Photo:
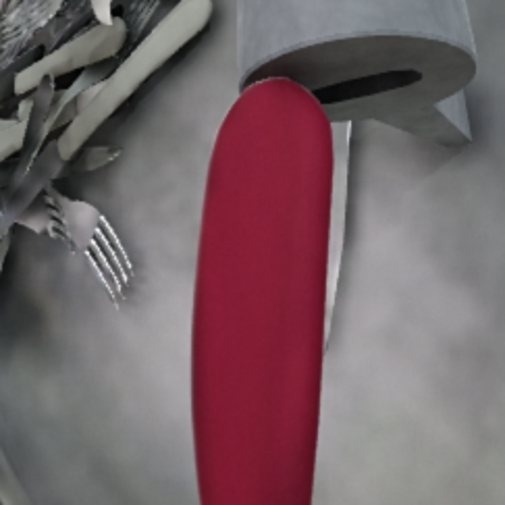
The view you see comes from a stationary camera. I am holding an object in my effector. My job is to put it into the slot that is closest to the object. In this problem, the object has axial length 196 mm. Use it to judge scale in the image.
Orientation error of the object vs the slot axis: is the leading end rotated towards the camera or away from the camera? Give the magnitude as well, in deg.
away, 7 degrees

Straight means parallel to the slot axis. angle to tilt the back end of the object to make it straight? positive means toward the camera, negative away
-7°

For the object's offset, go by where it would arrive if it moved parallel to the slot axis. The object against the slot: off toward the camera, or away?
toward the camera

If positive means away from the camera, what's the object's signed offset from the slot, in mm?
-8.8 mm

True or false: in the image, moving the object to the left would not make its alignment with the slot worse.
False

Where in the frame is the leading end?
[278, 81]

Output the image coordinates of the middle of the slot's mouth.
[359, 88]

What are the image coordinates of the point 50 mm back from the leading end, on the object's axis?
[250, 432]

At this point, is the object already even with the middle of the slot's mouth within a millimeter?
yes

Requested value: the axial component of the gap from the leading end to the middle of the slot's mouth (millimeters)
0.9 mm

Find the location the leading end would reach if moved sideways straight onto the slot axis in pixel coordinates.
[360, 93]

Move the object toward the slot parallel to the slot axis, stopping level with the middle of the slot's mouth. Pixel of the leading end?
[278, 75]

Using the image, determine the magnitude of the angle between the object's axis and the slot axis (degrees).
12 degrees
